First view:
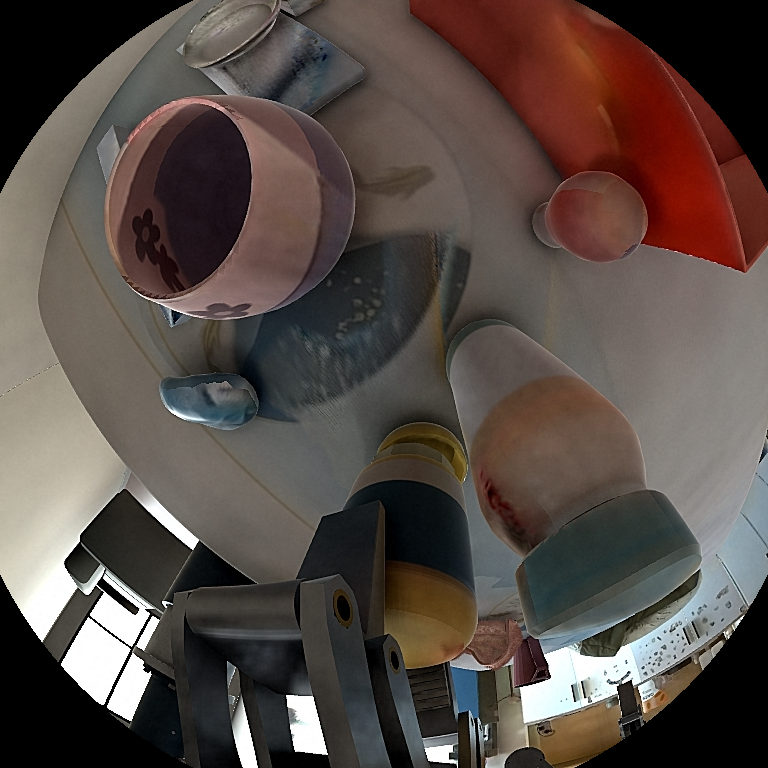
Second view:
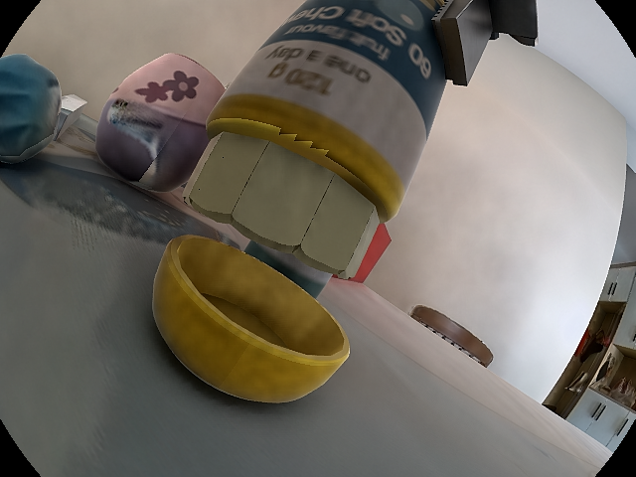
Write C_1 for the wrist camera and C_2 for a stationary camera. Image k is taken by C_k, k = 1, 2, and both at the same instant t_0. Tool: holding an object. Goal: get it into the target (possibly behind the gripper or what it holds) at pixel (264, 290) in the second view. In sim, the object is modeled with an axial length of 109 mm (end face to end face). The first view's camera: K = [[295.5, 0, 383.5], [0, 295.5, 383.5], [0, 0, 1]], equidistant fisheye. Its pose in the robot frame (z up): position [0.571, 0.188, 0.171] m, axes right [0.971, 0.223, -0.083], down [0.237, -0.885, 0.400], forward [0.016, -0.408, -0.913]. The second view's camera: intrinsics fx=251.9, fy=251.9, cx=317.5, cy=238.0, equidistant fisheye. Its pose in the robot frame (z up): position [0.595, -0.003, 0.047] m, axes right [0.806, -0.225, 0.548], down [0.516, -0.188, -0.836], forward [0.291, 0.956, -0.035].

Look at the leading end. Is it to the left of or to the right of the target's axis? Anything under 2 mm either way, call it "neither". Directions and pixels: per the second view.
left
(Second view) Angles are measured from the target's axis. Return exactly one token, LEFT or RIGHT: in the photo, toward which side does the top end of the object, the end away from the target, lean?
LEFT
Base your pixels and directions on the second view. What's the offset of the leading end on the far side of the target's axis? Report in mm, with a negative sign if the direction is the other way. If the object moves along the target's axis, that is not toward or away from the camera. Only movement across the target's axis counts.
1.1
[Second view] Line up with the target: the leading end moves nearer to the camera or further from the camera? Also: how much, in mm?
nearer, 1.1 mm
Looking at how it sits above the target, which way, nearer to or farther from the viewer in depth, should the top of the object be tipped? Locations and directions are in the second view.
Toward the viewer
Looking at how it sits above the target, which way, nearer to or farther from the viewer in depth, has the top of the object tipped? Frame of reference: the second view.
Away from the viewer
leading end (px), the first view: [410, 480]
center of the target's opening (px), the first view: [420, 472]
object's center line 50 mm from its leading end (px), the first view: [402, 538]
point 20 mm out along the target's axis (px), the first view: [421, 494]
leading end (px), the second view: [265, 240]
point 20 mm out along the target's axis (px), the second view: [301, 233]
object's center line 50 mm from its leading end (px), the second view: [337, 103]
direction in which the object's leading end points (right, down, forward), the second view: [-0.43, 0.90, -0.05]
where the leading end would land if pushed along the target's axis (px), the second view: [243, 275]
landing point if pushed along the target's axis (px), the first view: [411, 467]
